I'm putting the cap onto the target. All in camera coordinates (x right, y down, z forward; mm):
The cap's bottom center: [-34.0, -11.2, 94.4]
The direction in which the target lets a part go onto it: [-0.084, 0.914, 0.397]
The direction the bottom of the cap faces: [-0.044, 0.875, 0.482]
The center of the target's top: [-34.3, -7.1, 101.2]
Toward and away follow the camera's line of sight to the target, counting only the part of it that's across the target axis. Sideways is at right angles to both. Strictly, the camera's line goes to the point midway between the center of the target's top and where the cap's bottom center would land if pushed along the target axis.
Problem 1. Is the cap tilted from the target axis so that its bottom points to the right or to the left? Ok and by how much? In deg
Right, 4°
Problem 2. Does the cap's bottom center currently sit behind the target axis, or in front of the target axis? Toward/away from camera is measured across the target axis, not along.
In front
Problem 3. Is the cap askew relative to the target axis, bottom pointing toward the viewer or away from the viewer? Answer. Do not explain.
Away
